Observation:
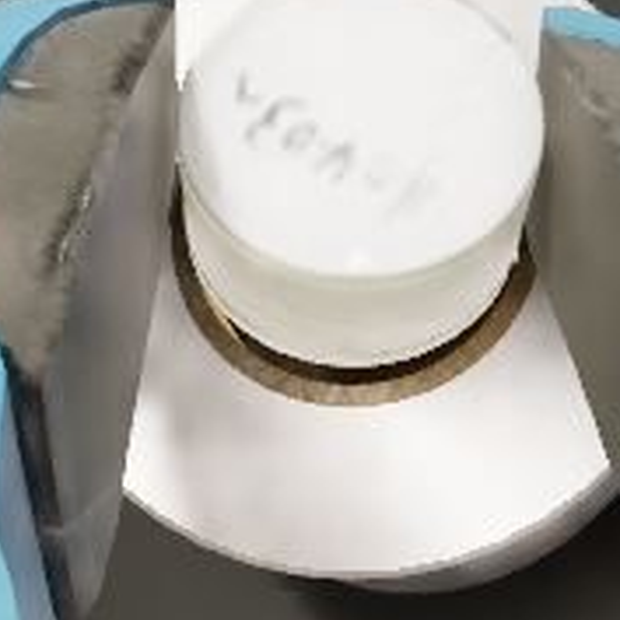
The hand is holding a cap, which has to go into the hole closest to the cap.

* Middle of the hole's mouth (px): (355, 224)
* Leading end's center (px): (353, 210)
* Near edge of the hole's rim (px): (400, 378)
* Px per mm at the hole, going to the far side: 7.4
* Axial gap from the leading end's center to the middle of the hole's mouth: 4.9 mm
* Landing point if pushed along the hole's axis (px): (357, 222)

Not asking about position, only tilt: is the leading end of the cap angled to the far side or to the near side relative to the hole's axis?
Near side

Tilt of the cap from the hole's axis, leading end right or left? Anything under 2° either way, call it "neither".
Left

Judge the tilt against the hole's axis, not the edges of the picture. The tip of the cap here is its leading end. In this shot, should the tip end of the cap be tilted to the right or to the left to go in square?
It should be tilted to the right.
